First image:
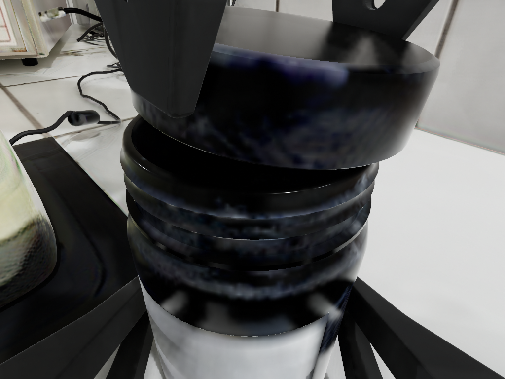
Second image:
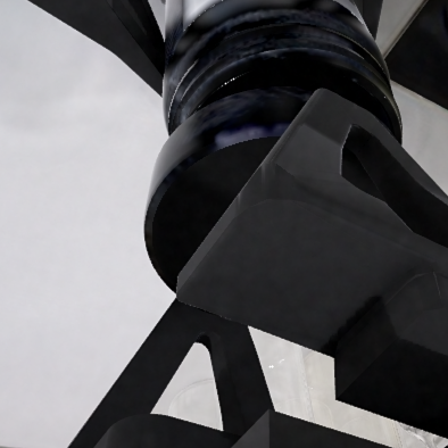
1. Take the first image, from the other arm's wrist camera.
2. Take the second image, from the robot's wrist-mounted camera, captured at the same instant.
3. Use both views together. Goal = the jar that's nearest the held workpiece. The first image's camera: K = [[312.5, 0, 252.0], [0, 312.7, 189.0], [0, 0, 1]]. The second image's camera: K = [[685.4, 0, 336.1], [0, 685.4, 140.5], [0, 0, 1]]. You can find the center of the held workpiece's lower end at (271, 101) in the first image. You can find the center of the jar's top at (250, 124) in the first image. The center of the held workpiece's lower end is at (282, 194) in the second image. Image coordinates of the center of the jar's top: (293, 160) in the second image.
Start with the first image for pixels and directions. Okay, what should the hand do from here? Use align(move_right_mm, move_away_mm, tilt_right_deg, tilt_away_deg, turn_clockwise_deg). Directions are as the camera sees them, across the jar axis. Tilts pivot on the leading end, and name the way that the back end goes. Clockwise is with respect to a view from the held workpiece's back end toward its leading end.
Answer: align(-4.9, -7.0, -6, 1, 0)
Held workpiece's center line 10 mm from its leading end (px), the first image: (278, 59)
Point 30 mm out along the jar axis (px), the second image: (312, 242)
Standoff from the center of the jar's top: 3 mm
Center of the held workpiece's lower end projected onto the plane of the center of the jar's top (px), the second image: (280, 185)
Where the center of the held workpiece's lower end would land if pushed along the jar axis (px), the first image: (270, 115)
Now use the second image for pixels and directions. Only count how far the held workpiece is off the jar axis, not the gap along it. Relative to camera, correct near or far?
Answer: Near
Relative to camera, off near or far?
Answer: Far
